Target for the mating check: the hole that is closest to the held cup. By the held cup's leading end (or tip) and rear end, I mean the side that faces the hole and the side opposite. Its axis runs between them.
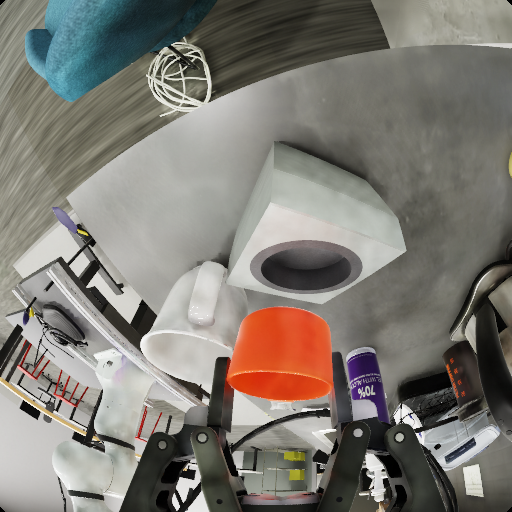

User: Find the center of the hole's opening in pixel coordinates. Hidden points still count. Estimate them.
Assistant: (306, 272)
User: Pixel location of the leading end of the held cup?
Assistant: (285, 329)
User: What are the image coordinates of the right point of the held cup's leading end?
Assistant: (328, 330)
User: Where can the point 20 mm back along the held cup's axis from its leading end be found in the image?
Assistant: (282, 361)
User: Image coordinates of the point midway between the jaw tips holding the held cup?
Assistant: (279, 358)
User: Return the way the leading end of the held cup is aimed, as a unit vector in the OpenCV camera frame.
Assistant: [0.14, -0.69, 0.71]
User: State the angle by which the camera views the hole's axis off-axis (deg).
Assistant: 63
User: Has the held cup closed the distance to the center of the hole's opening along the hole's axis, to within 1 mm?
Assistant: no
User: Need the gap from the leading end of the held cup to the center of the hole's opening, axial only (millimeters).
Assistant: 35.9
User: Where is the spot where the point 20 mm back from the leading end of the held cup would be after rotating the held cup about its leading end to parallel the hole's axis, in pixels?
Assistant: (282, 364)
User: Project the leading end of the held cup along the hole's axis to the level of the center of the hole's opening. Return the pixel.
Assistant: (288, 273)
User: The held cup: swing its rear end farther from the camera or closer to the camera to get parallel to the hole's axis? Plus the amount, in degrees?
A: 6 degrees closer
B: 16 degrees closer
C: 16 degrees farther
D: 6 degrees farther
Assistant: C
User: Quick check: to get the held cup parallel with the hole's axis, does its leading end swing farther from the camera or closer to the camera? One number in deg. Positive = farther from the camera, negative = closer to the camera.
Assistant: -16
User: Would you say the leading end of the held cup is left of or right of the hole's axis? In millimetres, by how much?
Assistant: 11.2 mm left
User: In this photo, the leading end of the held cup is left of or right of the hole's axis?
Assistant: left
